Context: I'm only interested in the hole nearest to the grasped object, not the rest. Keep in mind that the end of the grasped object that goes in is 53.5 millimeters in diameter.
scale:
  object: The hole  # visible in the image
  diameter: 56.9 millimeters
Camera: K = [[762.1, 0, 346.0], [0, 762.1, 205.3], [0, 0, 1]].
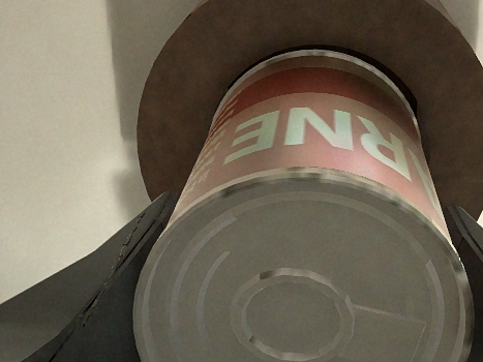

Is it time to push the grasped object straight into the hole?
Yes. It's lined up and straight, so guide it straight in.
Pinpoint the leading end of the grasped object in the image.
(315, 154)
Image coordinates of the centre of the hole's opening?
(318, 155)
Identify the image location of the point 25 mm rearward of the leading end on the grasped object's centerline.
(313, 193)
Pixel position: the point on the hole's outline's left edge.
(206, 147)
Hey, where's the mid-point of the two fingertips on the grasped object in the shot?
(312, 192)
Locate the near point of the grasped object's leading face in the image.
(322, 49)
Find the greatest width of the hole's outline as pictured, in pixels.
223
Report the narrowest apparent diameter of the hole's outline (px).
207
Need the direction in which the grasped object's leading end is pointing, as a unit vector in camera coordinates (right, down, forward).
[-0.02, -0.41, 0.91]
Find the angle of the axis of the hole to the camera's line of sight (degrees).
21
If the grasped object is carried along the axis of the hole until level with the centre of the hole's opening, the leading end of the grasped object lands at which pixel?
(315, 151)
